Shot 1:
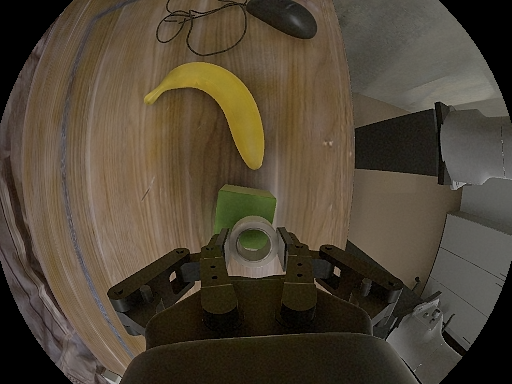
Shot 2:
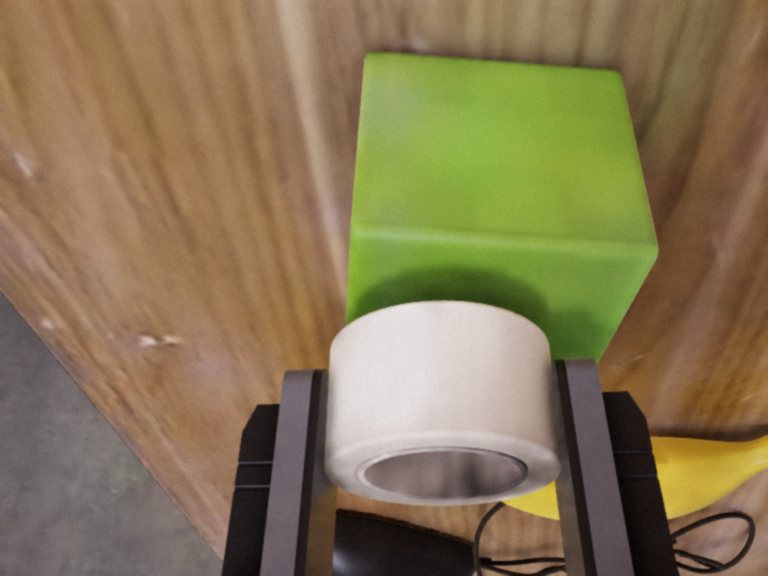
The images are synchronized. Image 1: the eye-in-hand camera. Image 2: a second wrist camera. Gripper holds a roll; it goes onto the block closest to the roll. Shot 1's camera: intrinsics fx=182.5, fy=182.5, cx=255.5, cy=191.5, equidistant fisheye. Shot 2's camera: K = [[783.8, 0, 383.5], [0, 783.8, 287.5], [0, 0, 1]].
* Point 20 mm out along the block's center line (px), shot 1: [243, 229]
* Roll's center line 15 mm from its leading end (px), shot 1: [253, 242]
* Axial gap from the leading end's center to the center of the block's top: 11.9 mm
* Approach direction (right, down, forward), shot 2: [0.04, -0.81, 0.59]
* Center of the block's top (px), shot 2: [481, 327]
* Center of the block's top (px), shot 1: [243, 222]
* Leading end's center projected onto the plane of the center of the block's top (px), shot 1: [252, 232]
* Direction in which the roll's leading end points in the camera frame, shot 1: [-0.04, -0.05, 1.00]
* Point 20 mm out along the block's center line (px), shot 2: [485, 417]
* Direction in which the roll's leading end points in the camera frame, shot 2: [0.01, -0.86, 0.50]
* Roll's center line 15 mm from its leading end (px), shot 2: [440, 430]
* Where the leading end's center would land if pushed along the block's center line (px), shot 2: [438, 299]
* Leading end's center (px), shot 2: [438, 352]

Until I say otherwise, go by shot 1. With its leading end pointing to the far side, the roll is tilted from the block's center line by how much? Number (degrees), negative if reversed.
6

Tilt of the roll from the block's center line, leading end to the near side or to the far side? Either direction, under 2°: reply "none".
Far side
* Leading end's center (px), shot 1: [253, 237]

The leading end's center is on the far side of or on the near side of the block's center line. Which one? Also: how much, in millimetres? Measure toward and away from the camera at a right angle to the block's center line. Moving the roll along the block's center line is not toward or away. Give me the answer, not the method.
Far side, 10.5 mm
